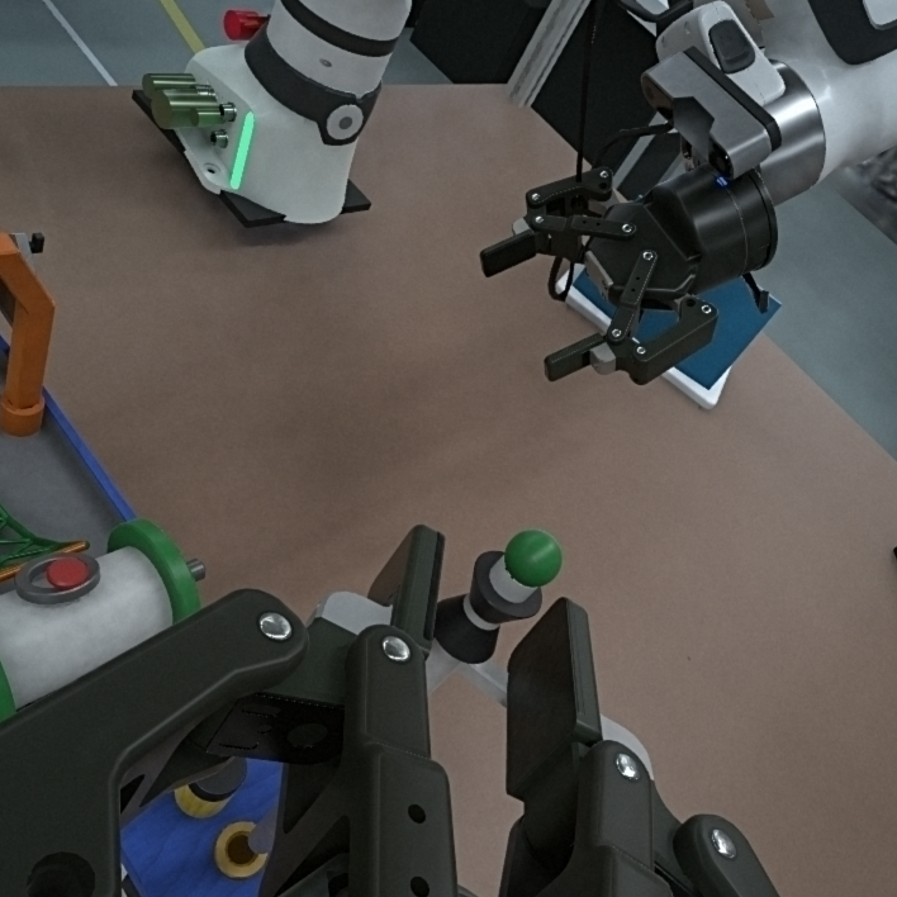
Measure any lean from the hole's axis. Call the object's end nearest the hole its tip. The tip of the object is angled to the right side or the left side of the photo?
It is angled to the left side.
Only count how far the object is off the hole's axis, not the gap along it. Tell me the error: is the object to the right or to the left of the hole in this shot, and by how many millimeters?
To the right, 1.8 millimeters
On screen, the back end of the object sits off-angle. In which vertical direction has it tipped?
Up
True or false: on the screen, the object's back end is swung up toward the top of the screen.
True
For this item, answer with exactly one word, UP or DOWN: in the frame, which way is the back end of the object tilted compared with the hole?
UP
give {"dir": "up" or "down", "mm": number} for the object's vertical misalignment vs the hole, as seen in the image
{"dir": "down", "mm": 1.4}
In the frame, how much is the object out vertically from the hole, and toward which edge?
1.4 mm, toward the bottom edge
